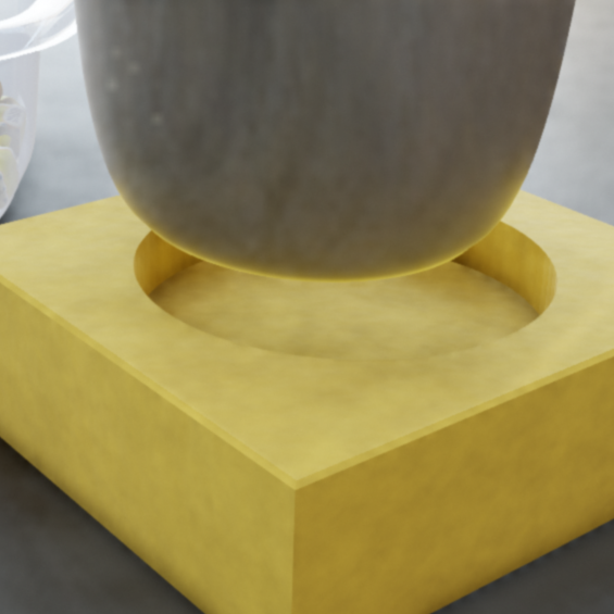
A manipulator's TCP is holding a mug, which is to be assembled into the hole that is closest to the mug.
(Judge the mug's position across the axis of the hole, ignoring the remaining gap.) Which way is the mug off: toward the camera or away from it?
Toward the camera, 2 mm.
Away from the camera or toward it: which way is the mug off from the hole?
toward
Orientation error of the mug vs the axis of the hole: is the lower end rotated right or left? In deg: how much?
left, 2°
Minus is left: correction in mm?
7 mm
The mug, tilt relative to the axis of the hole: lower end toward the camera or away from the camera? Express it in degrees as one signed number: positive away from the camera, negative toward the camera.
+3
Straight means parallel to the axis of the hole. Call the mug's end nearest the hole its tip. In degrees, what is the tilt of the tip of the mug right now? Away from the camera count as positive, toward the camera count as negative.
+3°
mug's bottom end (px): x=308, y=205
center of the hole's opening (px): x=343, y=261
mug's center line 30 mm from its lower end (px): x=319, y=48
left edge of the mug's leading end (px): x=131, y=194
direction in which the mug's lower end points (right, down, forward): [-0.05, 0.88, 0.48]
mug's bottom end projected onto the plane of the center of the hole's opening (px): x=307, y=263
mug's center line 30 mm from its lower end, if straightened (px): x=313, y=46
